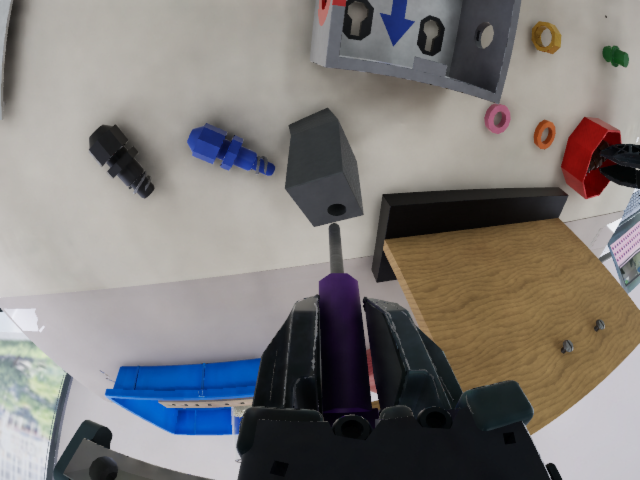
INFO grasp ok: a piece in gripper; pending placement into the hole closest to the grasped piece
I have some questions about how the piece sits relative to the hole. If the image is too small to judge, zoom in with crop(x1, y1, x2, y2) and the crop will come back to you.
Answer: crop(280, 170, 380, 270)
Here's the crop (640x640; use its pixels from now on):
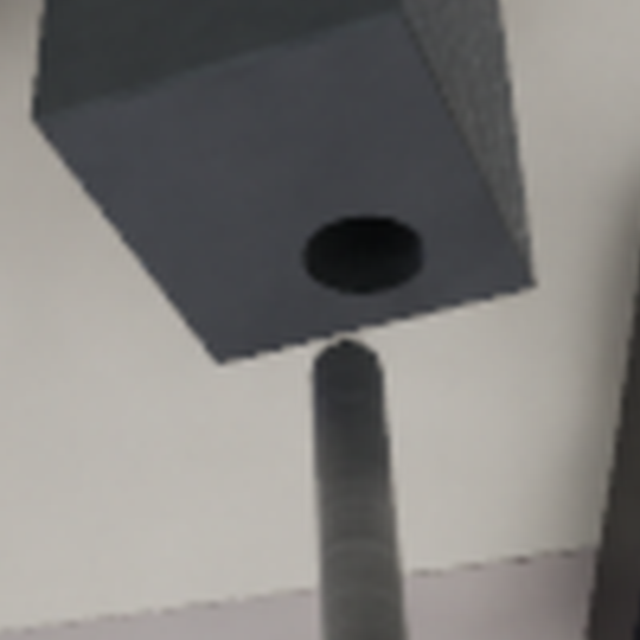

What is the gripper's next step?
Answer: Swing the piece's rear end 18° away from the camera, pivoting on its leading end. Shift the piece 2 mm right. Then slide it straight in.
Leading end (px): (345, 354)
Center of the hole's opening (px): (364, 255)
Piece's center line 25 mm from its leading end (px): (359, 562)
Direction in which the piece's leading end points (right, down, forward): [0.00, -0.64, 0.77]
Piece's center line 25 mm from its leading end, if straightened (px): (354, 625)
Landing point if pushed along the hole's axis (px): (341, 256)
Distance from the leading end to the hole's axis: 2 mm
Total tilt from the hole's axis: 18°
